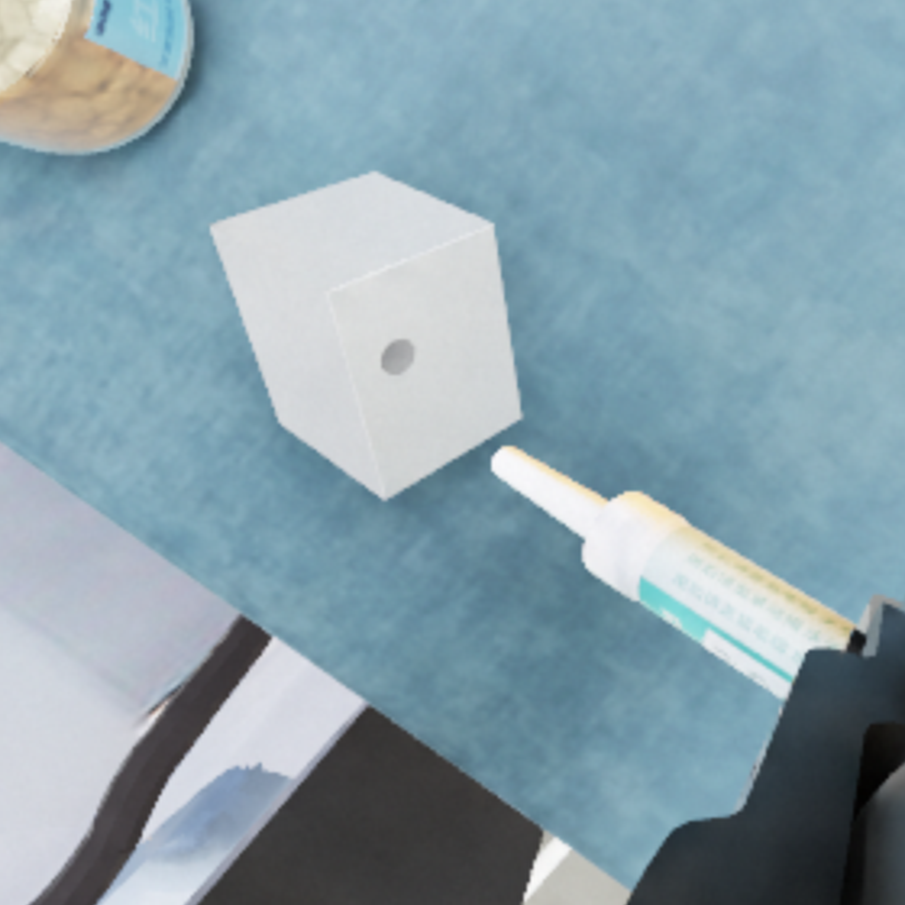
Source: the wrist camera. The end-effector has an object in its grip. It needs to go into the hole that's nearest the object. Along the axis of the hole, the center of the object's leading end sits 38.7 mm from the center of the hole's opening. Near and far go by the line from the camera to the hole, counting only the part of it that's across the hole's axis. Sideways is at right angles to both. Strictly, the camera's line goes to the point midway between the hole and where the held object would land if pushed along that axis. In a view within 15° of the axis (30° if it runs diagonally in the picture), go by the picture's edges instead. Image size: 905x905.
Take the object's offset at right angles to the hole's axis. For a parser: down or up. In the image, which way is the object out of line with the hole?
down
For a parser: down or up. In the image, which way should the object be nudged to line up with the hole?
up
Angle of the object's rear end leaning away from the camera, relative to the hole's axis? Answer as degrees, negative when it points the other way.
-1
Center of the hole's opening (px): (398, 357)
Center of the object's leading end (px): (503, 460)
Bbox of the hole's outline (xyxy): [381, 338, 415, 375]
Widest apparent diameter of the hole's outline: 39 px
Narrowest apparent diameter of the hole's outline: 31 px
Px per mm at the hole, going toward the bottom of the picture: 4.8
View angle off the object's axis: 49°
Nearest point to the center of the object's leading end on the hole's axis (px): (520, 429)
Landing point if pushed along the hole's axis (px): (383, 384)
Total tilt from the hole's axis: 1°
